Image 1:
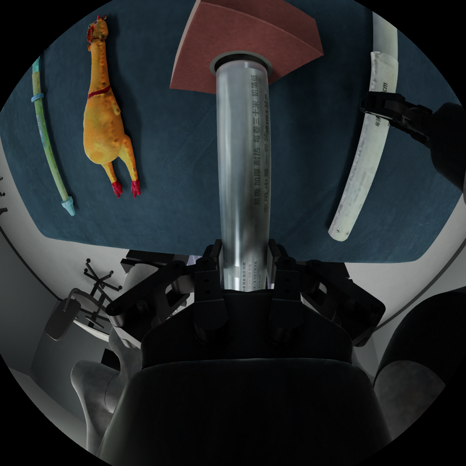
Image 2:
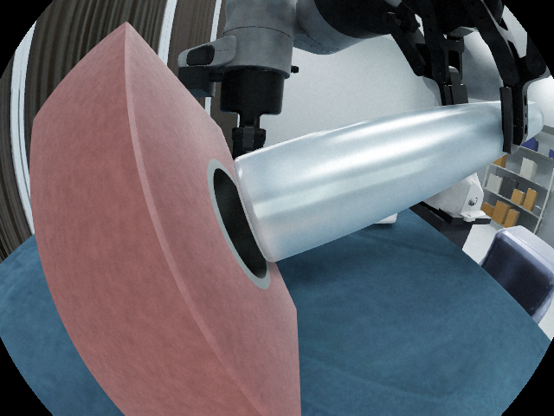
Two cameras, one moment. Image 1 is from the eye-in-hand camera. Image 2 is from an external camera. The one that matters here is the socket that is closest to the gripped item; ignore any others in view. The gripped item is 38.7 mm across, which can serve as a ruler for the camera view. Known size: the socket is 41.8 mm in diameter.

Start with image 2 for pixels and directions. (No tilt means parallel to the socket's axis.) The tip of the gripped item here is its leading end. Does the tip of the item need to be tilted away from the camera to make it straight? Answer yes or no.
yes
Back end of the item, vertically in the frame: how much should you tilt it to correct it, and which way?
4°, up
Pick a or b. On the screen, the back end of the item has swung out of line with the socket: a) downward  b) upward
a
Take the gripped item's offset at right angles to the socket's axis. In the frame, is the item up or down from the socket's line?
It's up from the line in the frame.
